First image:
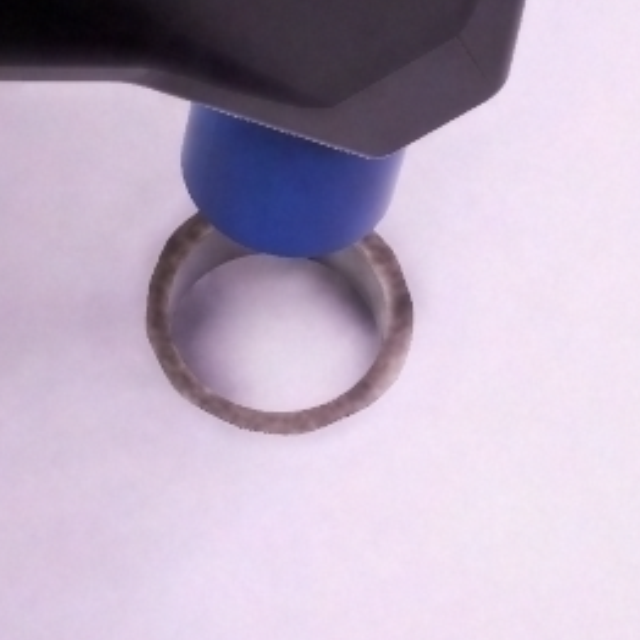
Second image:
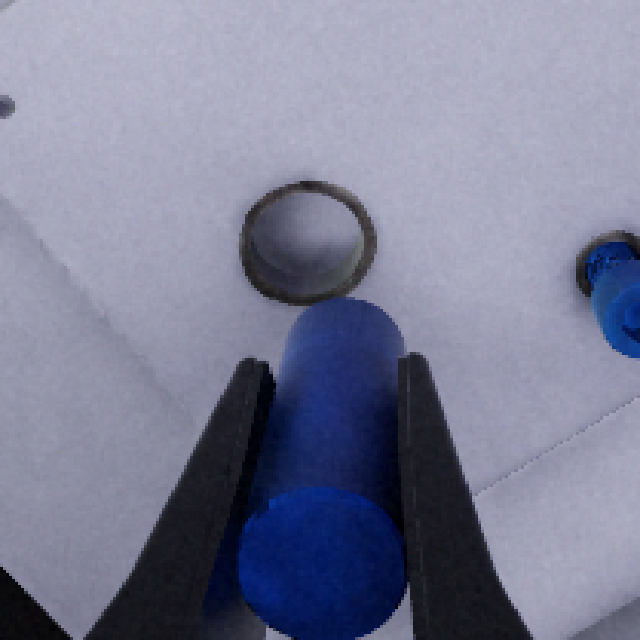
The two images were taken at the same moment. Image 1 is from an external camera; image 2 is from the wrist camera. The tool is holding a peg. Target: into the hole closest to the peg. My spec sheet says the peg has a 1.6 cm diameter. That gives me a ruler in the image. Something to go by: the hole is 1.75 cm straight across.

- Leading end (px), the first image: (288, 169)
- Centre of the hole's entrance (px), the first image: (278, 311)
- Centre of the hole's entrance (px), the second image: (307, 245)
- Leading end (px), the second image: (345, 354)
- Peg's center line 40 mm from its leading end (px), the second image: (326, 518)
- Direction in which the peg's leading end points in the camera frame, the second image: [0.03, -0.23, 0.97]
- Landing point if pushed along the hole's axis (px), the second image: (331, 250)
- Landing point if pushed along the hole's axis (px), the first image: (270, 354)
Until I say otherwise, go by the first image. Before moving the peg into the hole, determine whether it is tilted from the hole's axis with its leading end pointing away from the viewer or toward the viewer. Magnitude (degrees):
Toward, 7°
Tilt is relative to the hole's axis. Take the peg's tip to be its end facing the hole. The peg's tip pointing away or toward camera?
toward
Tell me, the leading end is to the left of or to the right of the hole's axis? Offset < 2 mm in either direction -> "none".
none
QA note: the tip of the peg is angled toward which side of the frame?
Left
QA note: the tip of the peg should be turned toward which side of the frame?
Right
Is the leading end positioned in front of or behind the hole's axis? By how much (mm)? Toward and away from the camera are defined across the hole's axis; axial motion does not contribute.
In front, 3.9 mm
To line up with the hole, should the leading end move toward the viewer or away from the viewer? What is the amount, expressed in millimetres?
Away, 3.9 mm
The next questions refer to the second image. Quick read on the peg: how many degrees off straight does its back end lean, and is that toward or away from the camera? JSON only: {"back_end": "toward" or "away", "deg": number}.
{"back_end": "toward", "deg": 6}
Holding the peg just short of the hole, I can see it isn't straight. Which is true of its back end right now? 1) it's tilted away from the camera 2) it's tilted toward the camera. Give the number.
2
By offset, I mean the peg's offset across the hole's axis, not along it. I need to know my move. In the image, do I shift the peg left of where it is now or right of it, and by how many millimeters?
Left of it, 3.7 mm
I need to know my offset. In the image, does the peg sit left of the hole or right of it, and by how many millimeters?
Right of it, 3.7 mm
